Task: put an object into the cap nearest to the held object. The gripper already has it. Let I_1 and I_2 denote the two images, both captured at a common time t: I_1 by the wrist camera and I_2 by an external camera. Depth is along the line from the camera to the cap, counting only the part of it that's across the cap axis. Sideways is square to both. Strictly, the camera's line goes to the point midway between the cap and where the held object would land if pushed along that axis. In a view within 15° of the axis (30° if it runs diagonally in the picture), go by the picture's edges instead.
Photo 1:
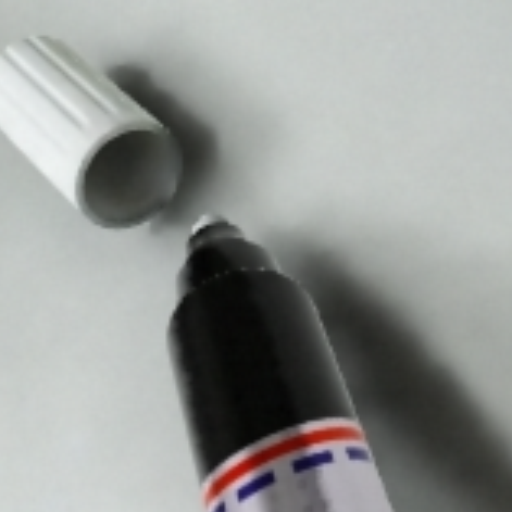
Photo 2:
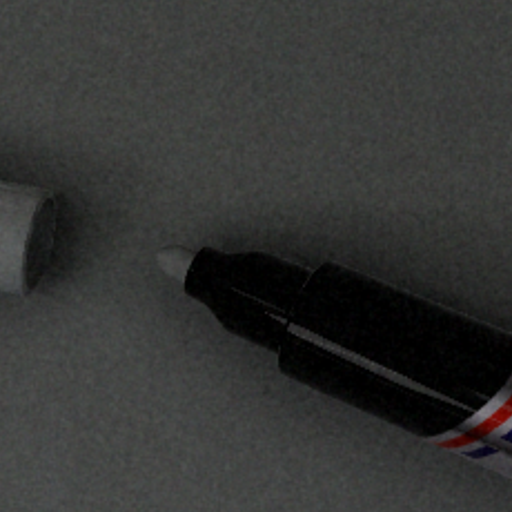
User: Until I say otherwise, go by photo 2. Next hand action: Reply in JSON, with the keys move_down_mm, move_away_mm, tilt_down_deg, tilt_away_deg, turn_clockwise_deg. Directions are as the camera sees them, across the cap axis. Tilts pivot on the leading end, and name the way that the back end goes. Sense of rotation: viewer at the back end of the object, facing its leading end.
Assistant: {"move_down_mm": 1.8, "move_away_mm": -1.6, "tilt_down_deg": -10, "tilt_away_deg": 16, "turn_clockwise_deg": 0}
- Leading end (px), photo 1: (207, 219)
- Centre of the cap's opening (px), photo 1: (130, 177)
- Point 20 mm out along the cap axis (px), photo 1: (215, 256)
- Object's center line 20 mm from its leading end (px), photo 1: (240, 325)
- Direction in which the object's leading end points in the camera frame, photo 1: [-0.26, -0.48, 0.84]
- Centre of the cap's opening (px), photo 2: (40, 243)
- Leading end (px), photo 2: (156, 253)
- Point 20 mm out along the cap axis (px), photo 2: (198, 277)
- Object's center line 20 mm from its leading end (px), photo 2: (298, 313)
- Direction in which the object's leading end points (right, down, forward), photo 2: [-0.89, -0.37, 0.27]
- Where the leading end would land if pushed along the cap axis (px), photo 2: (46, 230)
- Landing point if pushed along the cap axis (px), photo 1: (148, 165)
